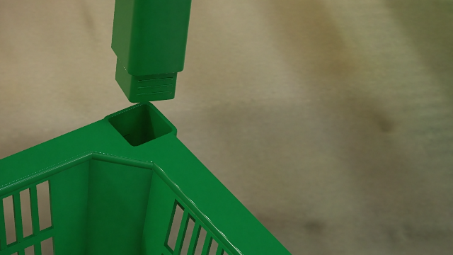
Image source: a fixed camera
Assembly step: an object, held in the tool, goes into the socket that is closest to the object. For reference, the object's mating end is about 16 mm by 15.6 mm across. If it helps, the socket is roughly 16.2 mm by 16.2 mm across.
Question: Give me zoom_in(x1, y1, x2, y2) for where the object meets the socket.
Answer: zoom_in(10, 0, 210, 200)
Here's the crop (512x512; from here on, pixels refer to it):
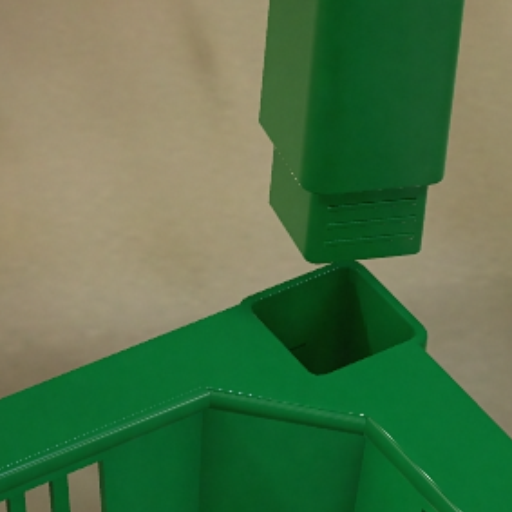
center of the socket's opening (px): [333, 319]
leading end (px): [346, 229]
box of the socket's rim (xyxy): [246, 262, 420, 377]
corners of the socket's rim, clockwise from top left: [246, 304], [350, 262], [420, 334], [315, 377]
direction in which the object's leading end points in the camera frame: [-0.12, 0.85, 0.52]
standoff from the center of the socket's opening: 11.7 mm
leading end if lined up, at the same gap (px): [338, 249]
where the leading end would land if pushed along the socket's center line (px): [341, 298]
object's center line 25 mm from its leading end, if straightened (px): [357, 73]

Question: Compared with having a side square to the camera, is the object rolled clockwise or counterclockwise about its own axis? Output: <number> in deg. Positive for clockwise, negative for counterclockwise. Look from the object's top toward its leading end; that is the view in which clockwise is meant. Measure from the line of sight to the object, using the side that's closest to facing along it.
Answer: -22

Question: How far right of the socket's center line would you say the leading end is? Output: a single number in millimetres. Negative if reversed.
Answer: +0.8

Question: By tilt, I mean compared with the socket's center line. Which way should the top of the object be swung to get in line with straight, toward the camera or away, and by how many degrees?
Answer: Toward the camera, 10°

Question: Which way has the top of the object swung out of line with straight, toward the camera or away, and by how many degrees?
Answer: Away from the camera, 10°

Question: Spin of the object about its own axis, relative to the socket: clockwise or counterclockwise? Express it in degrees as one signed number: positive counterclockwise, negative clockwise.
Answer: -15

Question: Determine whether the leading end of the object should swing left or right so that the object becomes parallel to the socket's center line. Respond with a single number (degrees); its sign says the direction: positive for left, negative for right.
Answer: -2

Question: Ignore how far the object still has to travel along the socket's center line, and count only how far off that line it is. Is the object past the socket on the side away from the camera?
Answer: Yes

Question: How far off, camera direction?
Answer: 4.1 mm too far from the camera.
